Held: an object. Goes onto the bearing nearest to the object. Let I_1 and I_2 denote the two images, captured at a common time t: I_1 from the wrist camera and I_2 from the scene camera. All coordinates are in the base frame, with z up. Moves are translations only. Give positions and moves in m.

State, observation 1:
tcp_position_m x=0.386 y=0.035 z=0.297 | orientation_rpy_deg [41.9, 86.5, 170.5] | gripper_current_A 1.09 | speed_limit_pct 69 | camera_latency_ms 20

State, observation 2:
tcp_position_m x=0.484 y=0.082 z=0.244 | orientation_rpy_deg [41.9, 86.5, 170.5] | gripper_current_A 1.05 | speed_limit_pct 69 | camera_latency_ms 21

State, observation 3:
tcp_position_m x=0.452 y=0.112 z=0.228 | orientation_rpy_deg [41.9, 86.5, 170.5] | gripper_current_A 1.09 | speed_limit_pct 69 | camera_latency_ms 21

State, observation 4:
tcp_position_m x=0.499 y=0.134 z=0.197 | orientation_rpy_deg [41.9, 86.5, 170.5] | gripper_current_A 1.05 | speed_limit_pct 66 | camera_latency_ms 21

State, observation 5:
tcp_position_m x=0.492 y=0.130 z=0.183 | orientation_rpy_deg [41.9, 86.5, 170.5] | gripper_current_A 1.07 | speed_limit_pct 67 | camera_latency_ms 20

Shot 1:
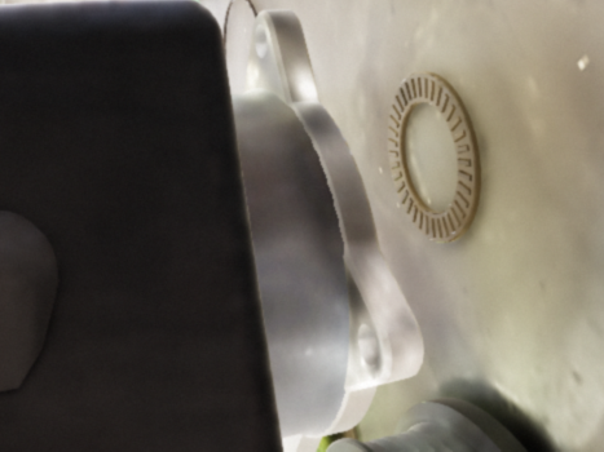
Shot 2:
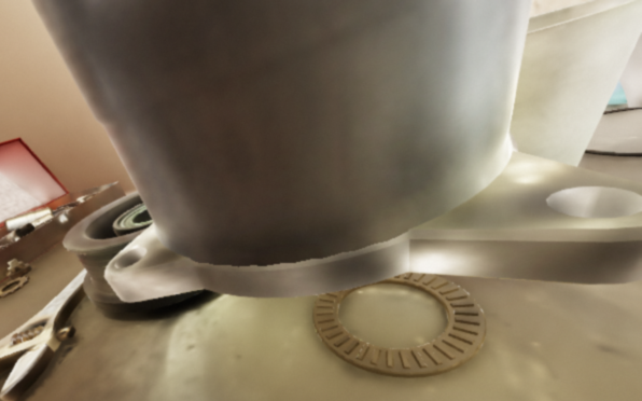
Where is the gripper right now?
x=0.492 y=0.130 z=0.183
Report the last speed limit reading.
67%
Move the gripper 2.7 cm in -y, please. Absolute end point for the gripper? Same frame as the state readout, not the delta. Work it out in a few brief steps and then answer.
Now at x=0.492 y=0.130 z=0.183
Move by x=0.000 y=-0.027 z=0.000
x: 0.492 + 0.000 = 0.492
y: 0.130 - 0.027 = 0.103
z: 0.183 + 0.000 = 0.183
Answer: x=0.492 y=0.103 z=0.183
